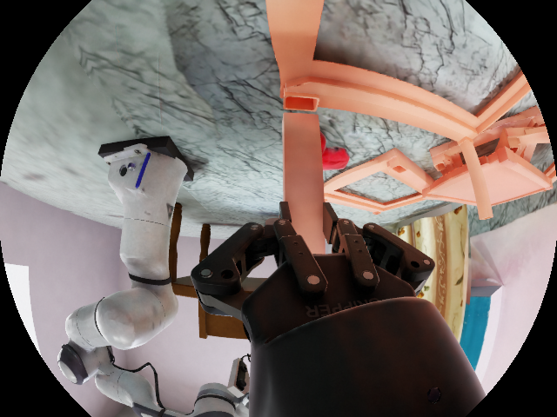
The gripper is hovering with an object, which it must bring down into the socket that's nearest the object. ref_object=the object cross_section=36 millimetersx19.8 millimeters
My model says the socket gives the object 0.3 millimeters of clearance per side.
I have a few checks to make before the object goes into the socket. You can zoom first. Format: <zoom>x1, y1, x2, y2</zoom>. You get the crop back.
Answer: <zoom>200, 40, 410, 250</zoom>
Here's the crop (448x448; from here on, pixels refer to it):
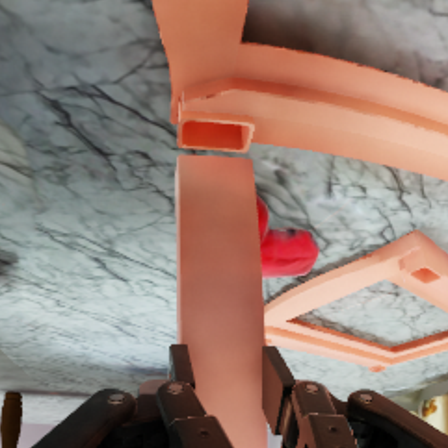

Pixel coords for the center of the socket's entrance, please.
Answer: (215, 135)

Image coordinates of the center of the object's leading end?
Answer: (213, 167)

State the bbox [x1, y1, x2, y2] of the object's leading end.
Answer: [175, 154, 253, 179]

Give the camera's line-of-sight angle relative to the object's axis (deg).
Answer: 57 deg

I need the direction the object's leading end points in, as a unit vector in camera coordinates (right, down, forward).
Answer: [0.00, -0.99, 0.12]

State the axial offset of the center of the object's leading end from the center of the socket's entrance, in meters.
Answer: 0.0310 m

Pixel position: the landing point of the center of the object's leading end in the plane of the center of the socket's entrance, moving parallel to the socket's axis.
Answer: (210, 126)

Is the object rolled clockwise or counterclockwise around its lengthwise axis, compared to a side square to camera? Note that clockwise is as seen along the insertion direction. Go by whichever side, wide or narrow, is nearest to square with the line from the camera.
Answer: clockwise

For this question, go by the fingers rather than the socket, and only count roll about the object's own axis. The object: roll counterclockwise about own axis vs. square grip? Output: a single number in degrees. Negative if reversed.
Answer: 0

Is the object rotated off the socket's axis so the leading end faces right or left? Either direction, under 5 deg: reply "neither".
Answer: neither

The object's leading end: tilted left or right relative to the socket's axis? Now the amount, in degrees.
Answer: 0 deg

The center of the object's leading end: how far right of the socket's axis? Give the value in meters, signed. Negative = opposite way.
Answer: -0.0021

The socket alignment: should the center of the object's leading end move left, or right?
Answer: right

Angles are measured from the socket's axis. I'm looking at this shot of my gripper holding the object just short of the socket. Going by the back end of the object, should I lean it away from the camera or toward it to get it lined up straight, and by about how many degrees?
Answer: Toward the camera, 9°

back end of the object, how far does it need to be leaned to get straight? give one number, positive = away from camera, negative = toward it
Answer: -9°

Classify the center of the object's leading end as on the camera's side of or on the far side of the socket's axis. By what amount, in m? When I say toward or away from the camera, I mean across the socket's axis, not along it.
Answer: camera's side, 0.0073 m

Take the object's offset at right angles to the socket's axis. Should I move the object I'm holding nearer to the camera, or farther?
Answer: I should move it farther.
